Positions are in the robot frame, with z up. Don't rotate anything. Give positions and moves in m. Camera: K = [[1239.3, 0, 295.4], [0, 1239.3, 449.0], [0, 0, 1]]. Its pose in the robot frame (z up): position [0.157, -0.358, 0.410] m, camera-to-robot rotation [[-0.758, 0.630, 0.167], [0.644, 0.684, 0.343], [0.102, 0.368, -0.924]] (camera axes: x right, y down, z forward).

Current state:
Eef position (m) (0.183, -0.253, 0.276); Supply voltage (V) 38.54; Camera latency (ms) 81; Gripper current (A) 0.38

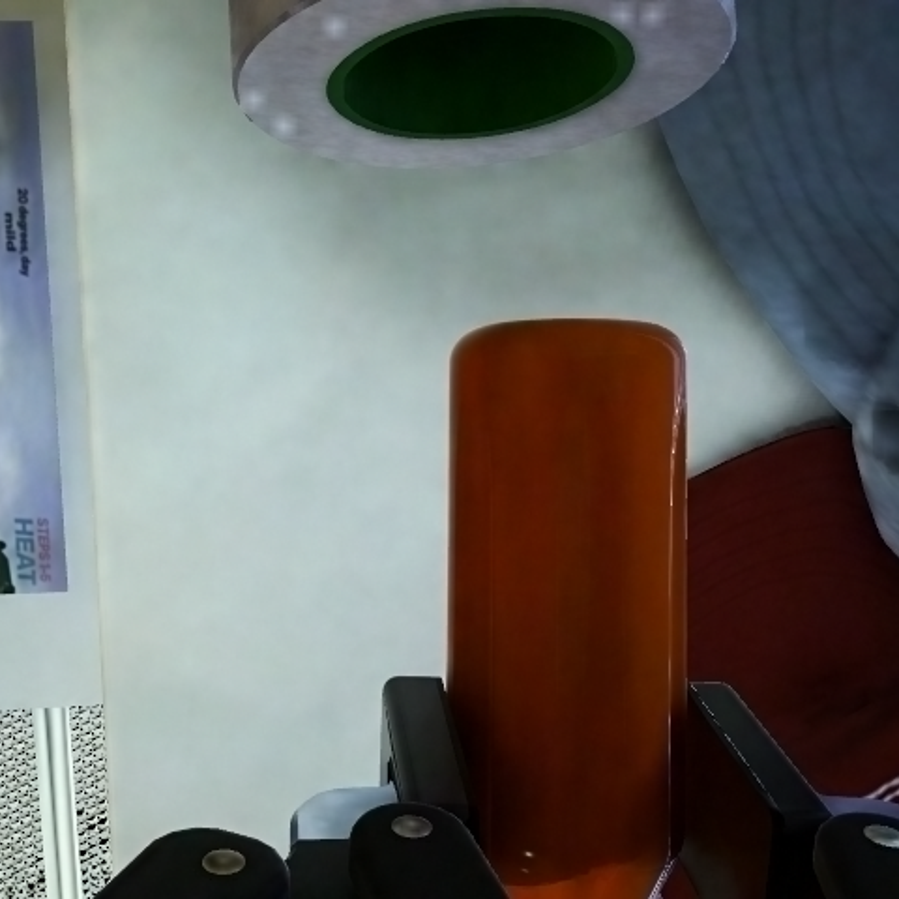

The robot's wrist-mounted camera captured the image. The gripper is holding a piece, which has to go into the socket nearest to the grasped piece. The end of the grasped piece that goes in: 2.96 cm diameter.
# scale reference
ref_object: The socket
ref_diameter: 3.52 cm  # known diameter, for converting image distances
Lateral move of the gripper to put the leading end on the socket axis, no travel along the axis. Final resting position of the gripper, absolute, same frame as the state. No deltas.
(0.190, -0.259, 0.277)

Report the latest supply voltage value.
38.54 V
